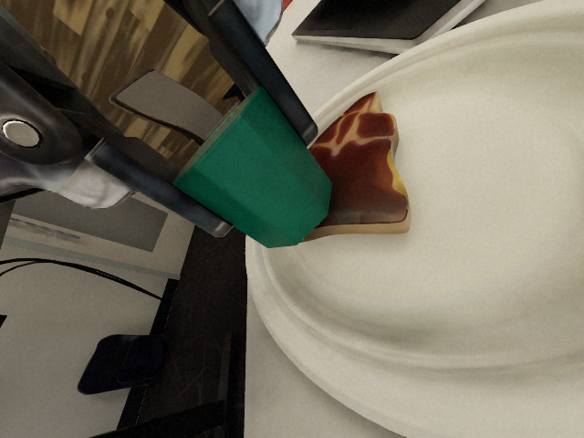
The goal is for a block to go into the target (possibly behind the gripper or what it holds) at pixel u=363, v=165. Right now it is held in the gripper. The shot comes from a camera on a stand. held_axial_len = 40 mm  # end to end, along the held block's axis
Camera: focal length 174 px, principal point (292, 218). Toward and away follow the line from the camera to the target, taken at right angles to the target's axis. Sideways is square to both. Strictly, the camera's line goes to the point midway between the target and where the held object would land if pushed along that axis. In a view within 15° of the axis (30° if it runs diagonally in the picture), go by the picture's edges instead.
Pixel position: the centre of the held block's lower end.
(292, 209)
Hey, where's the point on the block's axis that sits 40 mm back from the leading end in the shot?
(215, 135)
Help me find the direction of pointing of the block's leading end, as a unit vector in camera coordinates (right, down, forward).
[0.60, 0.54, 0.59]
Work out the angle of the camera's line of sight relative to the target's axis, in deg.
47°
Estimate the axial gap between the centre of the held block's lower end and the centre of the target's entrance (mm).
7 mm
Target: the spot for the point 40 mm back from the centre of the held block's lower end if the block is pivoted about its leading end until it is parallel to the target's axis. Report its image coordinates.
(211, 142)
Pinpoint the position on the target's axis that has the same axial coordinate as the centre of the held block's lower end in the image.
(358, 153)
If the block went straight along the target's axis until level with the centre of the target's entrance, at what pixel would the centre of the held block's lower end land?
(301, 216)
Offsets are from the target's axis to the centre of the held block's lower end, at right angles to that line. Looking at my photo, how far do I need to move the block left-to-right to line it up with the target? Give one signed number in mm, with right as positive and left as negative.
+35 mm
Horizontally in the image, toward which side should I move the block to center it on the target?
The right.
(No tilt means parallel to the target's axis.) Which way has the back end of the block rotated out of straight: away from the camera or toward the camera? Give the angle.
Away from the camera, 6°
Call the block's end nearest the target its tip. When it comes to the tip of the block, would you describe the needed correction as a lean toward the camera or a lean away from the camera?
Away
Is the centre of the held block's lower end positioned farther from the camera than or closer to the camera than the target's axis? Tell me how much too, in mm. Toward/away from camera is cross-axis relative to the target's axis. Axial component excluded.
0 mm
